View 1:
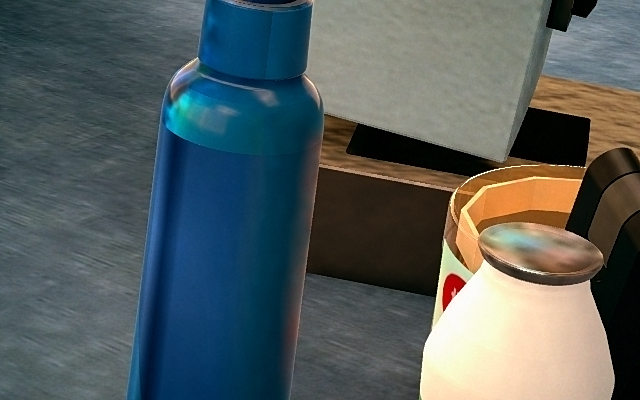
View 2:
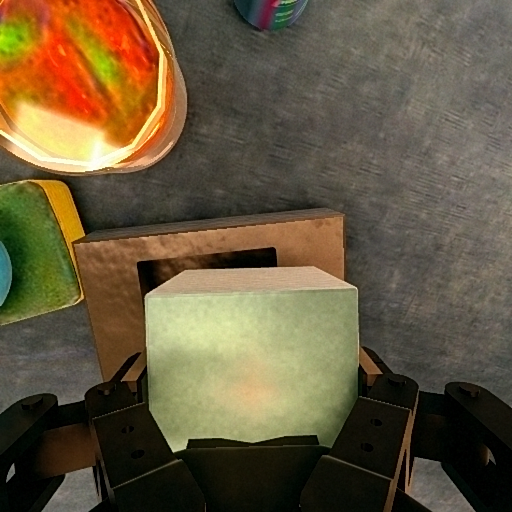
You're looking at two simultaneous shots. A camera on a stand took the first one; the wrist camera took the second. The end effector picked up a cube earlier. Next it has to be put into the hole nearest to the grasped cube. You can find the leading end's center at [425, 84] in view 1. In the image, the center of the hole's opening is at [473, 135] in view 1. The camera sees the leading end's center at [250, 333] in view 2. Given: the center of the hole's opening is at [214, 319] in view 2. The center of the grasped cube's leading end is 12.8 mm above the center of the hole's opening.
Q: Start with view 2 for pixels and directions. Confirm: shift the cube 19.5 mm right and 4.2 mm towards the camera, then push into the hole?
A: No. That move goes the wrong way. Tilt the cube's tail end 3.8° right and 11.3° away from the camera, pivoting on its leading end. Twist it 4.1° counterclockwise, as seen from its tail end. Shift the cube 19.5 mm left and 4.2 mm towards the camera. Then guide it straight in.
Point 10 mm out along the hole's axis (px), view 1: [478, 107]
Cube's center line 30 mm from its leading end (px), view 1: [441, 7]
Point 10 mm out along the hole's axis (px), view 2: [214, 327]
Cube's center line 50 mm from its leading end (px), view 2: [251, 369]
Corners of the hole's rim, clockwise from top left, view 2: [134, 261], [275, 246], [285, 370], [157, 387]
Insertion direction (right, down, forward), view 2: [-0.10, -0.24, 0.97]
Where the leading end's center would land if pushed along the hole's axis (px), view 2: [249, 323]
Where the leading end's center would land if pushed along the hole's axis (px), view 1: [419, 119]
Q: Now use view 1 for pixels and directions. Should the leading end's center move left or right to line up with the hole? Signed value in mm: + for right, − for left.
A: +19.0
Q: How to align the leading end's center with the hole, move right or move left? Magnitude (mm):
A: Right, 19.0 mm
